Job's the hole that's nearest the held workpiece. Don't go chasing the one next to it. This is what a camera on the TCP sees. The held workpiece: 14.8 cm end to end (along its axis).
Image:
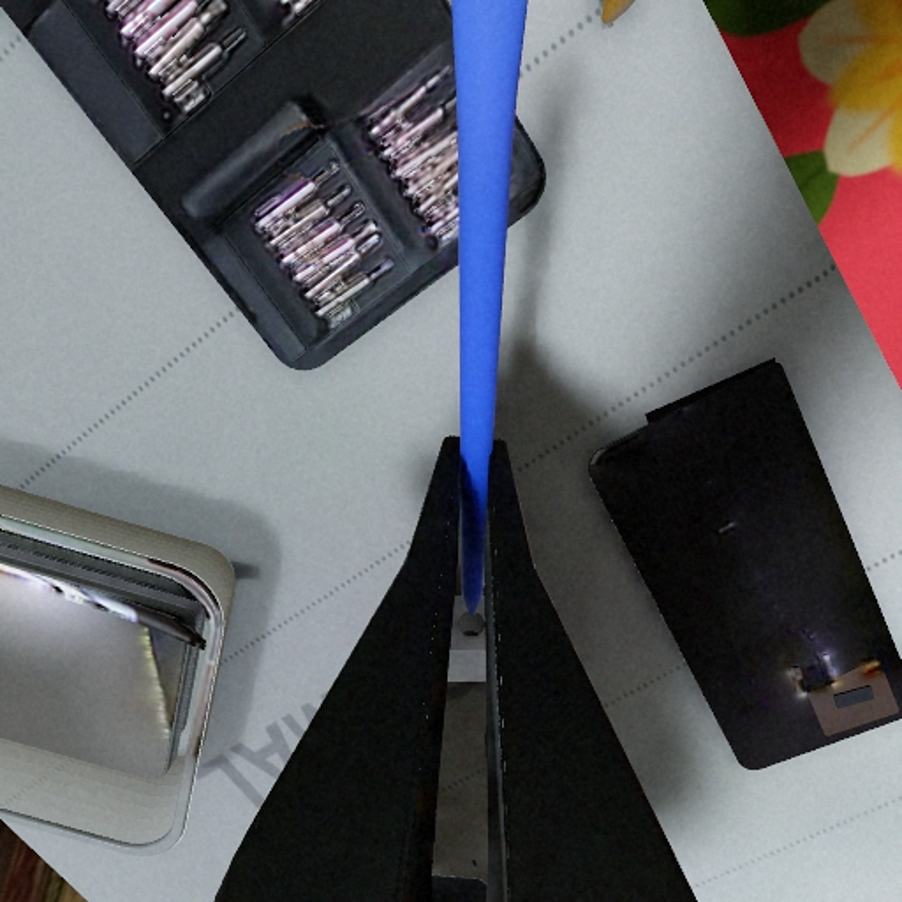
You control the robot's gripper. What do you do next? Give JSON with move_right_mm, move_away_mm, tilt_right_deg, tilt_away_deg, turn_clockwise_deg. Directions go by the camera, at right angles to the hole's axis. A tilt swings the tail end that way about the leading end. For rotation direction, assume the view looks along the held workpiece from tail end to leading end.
{"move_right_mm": 0.1, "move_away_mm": -0.2, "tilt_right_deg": 0, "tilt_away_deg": 0, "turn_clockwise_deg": 0}
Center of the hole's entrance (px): (471, 623)
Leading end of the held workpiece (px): (471, 612)
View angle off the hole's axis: 22 degrees
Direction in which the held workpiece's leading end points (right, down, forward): [0.02, 0.65, 0.76]
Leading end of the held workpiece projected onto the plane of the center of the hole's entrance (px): (471, 622)
